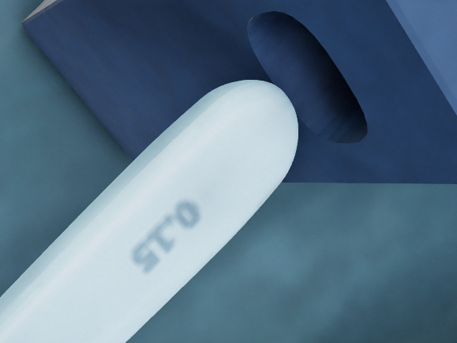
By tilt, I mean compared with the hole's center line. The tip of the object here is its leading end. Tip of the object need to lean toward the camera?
No
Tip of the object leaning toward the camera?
Yes
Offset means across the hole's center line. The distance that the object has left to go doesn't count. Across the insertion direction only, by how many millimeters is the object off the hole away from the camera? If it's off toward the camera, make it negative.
+3.3 mm
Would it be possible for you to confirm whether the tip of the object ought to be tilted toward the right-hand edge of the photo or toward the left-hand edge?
It ought to be tilted toward the left-hand edge.
